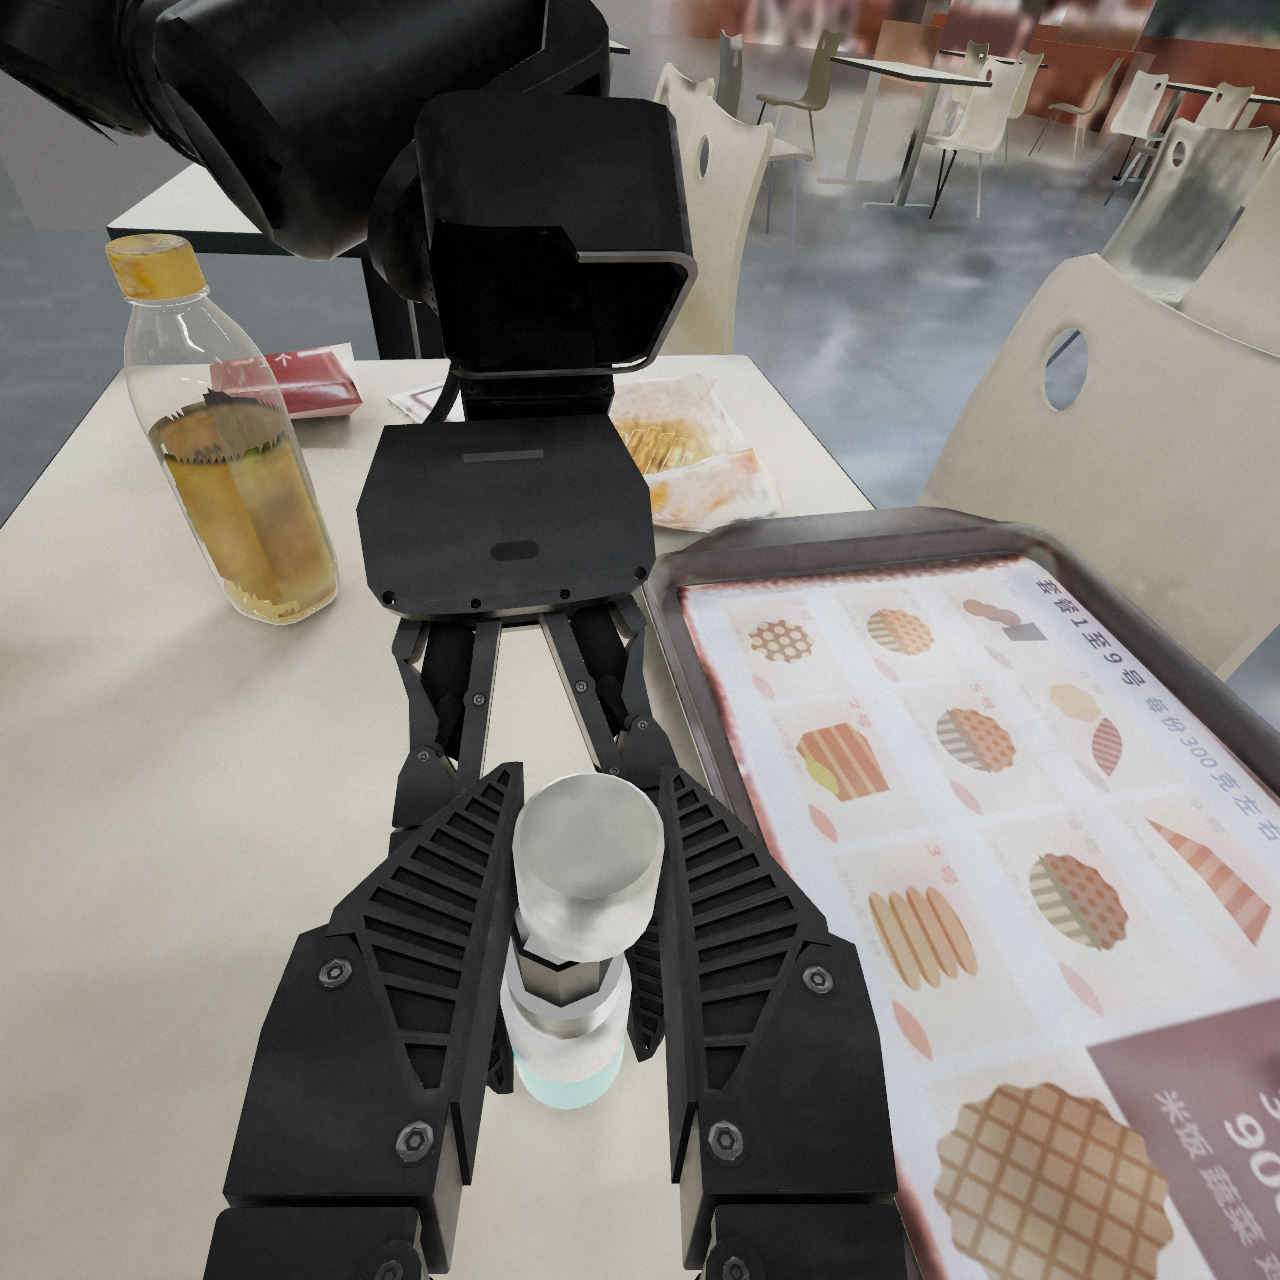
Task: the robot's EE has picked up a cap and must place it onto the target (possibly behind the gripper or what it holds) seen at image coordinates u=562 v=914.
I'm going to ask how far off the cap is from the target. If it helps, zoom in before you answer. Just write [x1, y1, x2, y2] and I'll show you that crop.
[480, 800, 730, 1050]
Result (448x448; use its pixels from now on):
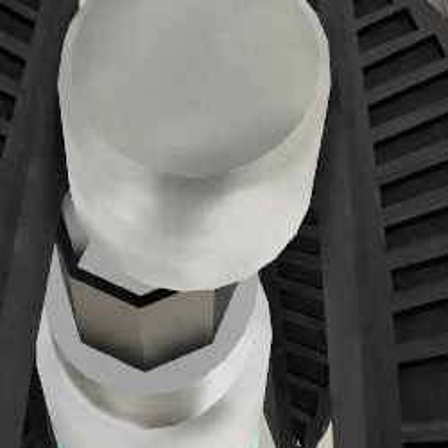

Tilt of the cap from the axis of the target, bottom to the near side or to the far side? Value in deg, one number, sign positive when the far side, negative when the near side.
-1

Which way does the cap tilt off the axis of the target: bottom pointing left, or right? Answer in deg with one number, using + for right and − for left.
-1

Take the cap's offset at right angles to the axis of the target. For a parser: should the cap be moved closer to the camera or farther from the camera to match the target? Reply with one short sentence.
It should be moved closer to the camera.

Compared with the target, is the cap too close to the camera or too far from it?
Too far

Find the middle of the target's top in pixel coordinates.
(147, 205)

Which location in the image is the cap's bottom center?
(192, 165)

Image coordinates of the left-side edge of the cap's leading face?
(69, 173)

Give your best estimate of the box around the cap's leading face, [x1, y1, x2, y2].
[69, 57, 314, 291]

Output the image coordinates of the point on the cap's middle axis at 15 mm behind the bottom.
(194, 105)

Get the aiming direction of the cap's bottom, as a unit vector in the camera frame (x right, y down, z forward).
[-0.07, 0.73, 0.68]

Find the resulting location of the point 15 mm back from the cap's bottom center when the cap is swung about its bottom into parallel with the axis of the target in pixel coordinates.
(193, 107)

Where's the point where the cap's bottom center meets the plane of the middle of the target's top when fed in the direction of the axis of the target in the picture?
(192, 193)
